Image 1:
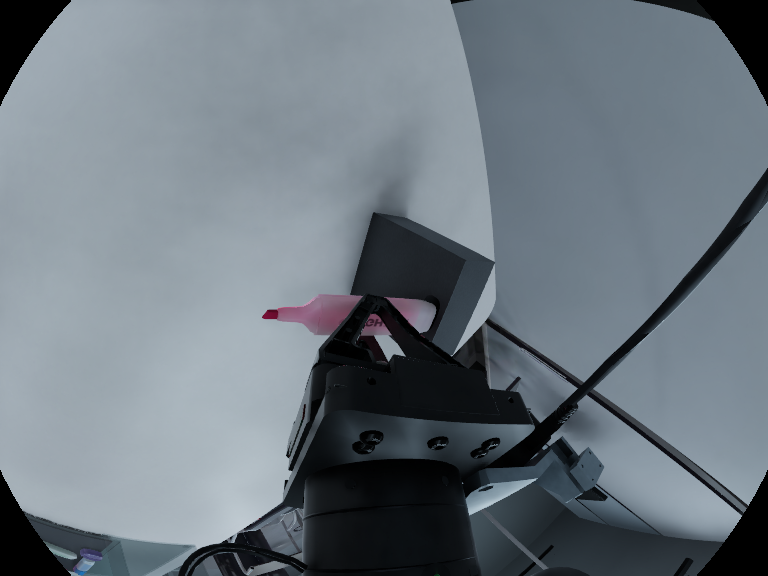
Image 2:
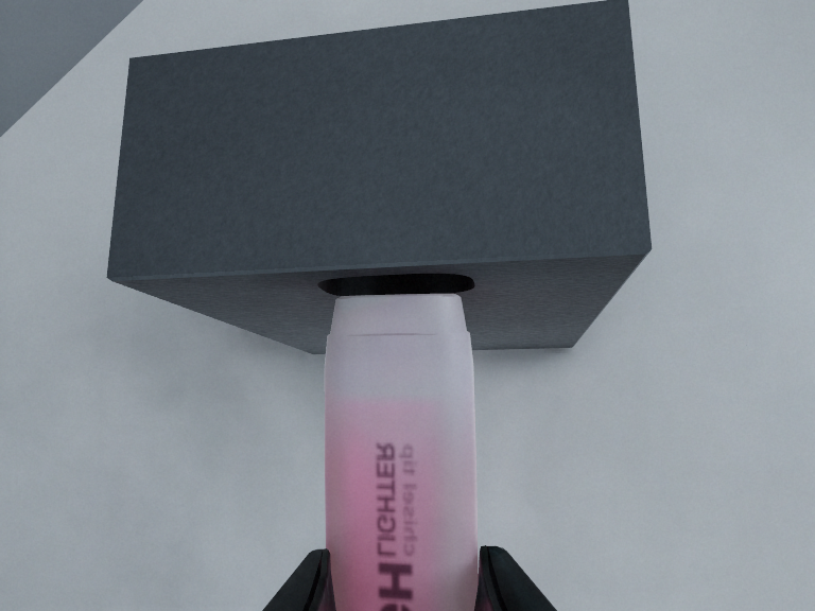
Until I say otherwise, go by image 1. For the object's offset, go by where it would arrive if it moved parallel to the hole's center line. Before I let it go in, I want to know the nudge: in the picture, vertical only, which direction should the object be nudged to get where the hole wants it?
Up

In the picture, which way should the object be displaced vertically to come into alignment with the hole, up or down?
Up

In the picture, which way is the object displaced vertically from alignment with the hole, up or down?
Down

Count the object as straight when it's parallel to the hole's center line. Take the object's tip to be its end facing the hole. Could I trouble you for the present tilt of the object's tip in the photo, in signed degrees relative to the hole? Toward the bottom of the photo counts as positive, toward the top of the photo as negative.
+8°

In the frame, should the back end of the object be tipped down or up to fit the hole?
down

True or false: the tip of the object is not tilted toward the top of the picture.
True

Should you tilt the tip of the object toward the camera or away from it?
away

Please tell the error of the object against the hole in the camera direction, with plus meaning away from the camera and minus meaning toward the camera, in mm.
-2.1 mm

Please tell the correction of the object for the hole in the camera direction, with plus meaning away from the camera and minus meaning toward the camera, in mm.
+2.1 mm
